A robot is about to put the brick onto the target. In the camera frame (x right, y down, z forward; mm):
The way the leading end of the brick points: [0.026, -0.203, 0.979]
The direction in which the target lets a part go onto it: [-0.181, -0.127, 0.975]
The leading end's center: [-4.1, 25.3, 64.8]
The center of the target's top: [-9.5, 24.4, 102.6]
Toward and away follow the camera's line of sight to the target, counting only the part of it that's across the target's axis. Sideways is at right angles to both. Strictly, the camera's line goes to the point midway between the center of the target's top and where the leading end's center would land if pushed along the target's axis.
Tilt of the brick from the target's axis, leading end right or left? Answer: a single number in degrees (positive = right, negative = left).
12.5
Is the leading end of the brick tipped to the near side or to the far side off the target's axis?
Near side
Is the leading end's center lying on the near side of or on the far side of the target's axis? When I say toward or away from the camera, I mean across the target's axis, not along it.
Near side
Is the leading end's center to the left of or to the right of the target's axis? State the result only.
Left
